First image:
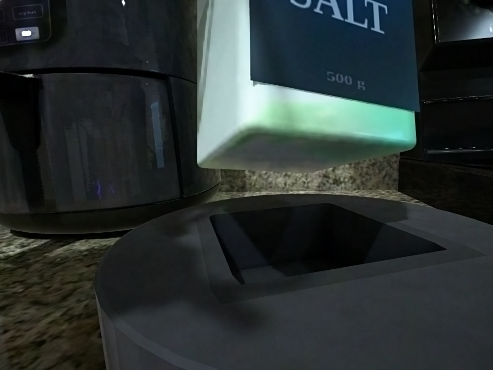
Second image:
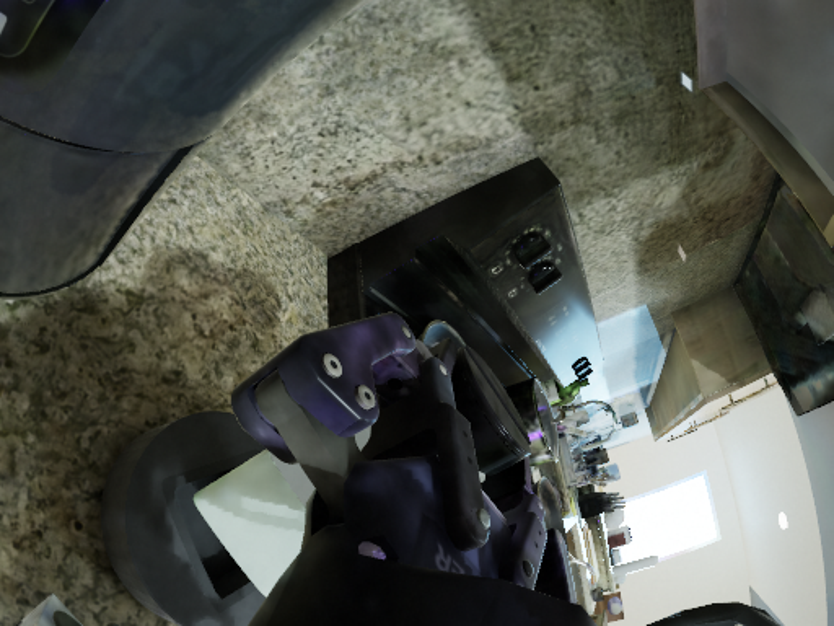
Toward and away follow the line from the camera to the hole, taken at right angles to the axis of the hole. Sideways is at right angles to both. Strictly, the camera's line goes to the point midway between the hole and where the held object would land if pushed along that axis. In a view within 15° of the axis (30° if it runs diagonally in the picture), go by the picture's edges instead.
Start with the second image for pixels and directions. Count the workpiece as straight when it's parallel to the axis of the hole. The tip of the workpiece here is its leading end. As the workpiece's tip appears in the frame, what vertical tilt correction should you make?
Tip tilted up
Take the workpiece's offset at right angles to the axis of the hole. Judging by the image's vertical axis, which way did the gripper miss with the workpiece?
Up
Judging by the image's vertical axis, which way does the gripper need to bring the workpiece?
Down
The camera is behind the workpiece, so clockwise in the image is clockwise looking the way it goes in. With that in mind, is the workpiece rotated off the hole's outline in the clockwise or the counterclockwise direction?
It's rotated off in the counterclockwise direction.
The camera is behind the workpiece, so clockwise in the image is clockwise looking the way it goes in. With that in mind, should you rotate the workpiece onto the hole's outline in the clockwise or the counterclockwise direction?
Rotate it in the clockwise direction.
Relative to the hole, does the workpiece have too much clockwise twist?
No.
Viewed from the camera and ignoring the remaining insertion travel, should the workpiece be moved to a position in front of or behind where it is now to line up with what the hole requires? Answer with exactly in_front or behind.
behind
